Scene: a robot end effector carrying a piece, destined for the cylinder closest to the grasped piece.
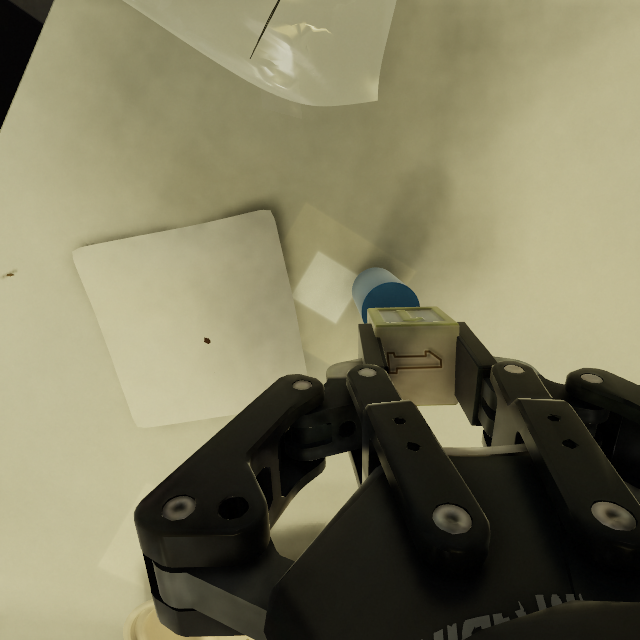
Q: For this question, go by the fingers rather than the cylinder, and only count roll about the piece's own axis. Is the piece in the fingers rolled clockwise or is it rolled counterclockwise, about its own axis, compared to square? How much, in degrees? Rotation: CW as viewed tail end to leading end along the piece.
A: Counterclockwise, 1.2°

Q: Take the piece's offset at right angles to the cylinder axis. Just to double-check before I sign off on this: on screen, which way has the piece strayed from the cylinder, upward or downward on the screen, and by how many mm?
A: Downward, 5.7 mm

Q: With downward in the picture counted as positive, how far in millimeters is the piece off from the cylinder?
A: +5.7 mm

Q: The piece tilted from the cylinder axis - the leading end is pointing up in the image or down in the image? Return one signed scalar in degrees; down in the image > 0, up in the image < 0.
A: 1.6

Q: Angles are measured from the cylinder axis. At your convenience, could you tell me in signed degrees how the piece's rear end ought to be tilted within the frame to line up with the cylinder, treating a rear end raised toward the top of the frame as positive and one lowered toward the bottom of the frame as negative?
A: -1.6°

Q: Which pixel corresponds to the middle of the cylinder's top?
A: (391, 311)

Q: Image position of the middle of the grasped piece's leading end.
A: (402, 342)

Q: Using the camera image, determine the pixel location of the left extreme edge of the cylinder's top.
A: (361, 311)

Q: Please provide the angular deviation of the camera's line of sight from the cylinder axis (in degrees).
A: 16.0°

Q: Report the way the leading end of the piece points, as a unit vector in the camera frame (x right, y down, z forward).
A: [0.01, -0.21, 0.98]

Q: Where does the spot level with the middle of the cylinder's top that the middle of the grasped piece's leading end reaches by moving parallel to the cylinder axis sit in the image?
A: (389, 322)
